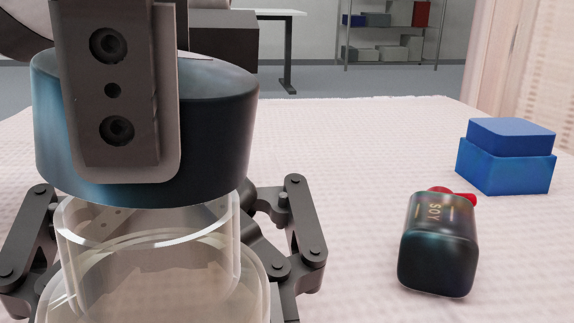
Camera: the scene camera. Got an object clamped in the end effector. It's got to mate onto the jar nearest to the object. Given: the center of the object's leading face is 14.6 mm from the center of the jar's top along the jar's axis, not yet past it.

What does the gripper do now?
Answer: Tilt the object's top 7 degrees left and 5 degrees away from the camera, pivoting on its lower end. Move the object 1 mm left. Then slide it straight on.
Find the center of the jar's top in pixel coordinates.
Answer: (151, 202)
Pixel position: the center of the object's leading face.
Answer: (149, 158)
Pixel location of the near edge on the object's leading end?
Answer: (153, 210)
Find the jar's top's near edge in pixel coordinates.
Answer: (155, 248)
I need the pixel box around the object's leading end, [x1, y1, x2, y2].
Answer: [36, 123, 247, 210]
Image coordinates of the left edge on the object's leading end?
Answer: (37, 156)
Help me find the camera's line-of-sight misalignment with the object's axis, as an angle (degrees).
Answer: 65
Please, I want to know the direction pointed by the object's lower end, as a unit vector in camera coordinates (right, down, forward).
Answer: [-0.17, 0.90, 0.39]
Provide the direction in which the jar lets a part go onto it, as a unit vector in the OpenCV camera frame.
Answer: [-0.02, 0.93, 0.36]
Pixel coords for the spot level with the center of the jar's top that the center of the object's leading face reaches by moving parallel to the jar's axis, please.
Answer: (153, 202)
